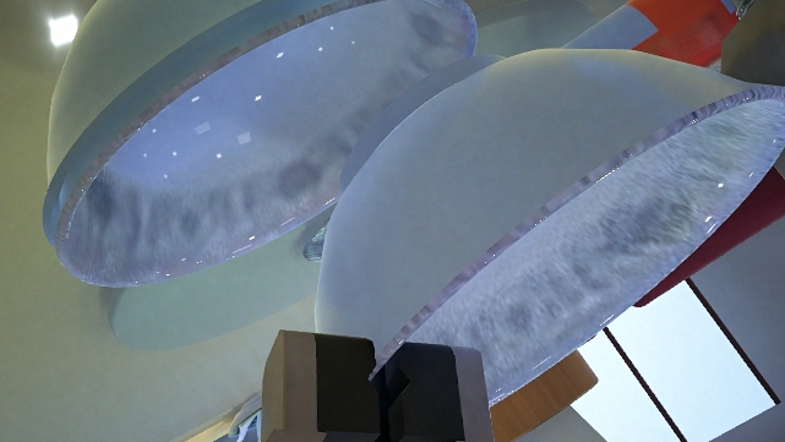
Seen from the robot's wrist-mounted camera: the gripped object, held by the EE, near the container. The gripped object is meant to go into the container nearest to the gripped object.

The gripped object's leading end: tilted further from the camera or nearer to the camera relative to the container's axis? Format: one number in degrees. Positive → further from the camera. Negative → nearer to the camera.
10
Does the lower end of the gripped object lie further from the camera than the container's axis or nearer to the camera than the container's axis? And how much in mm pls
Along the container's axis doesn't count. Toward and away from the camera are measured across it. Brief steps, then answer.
Leading end at [431, 140], container at [284, 158]
Gap along the axis ≈ 20.9 mm
Pushed straight in, it lands at [381, 69]
Its miss has a component of 19.8 px nearer to the camera
Scale that way ≈ 1.56 px/mm
Offset = 19.8 / 1.56 = 12.7 mm
=> 12.7 mm nearer
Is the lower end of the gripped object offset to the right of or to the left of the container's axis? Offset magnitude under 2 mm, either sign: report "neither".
Right
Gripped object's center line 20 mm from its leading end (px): [483, 205]
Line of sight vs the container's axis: 69 degrees
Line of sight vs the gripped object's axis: 64 degrees
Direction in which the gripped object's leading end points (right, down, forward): [-0.55, -0.76, 0.36]
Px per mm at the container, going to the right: 4.0
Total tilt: 11 degrees
